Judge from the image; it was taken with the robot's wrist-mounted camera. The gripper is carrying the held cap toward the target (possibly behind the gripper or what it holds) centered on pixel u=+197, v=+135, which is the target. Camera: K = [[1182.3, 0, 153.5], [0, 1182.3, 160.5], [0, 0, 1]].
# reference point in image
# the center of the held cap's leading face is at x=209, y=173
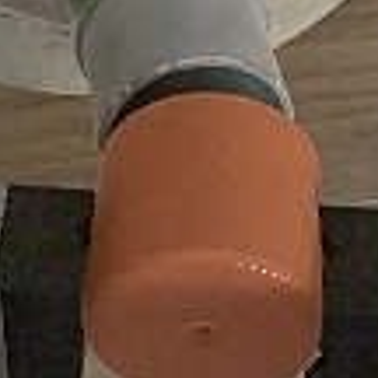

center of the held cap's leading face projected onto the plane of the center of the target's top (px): x=201, y=143
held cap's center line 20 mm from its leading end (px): x=204, y=304
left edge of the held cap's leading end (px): x=103, y=185

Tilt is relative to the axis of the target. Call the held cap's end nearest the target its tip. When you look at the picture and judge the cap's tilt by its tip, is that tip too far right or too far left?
The tip is too far right.

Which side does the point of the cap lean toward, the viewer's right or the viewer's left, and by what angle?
The viewer's right, 12°
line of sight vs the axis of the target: 45°
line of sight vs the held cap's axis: 46°
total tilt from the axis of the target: 12°
